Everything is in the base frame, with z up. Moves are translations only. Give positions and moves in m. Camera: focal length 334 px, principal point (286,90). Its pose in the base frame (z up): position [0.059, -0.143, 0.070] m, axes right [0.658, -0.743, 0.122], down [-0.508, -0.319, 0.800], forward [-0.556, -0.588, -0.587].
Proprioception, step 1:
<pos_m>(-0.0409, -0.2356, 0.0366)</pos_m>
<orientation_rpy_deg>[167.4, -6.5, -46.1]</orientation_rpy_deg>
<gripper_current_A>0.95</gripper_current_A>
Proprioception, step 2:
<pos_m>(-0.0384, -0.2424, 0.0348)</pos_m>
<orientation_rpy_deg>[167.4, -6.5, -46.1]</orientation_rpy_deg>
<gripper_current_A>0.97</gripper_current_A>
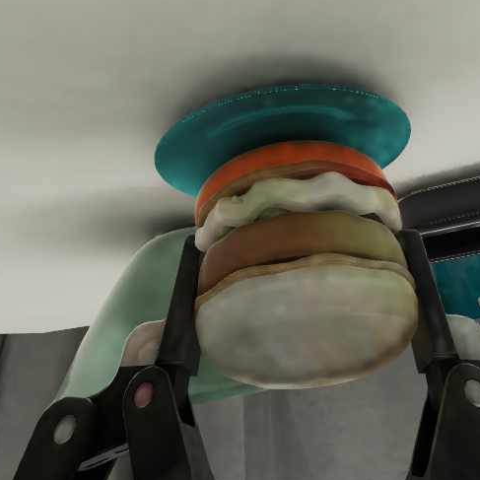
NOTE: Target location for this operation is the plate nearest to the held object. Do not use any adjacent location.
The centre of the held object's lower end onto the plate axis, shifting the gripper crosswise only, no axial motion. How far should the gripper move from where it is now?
(0.0065, 0.0074, 0.0000)

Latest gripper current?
0.97 A
